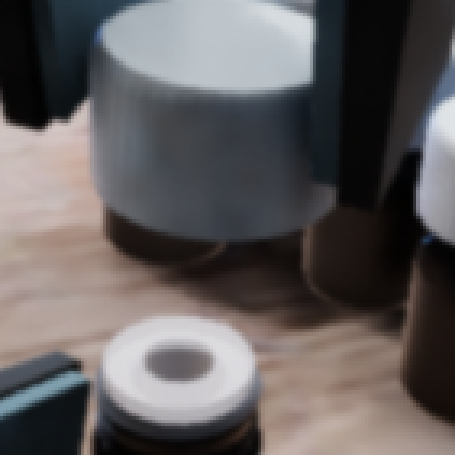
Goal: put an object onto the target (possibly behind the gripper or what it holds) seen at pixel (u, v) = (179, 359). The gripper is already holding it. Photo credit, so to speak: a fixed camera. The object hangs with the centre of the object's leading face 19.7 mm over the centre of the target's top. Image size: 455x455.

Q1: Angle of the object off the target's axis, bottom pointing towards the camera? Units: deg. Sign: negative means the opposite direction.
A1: 1

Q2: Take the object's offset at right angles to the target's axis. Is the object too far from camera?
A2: Yes
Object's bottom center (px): [218, 176]
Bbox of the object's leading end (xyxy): [90, 120, 341, 241]
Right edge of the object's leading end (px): [341, 182]
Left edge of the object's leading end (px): [90, 170]
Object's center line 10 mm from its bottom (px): [221, 93]
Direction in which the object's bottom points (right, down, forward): [-0.13, 0.83, 0.54]
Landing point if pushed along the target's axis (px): [212, 321]
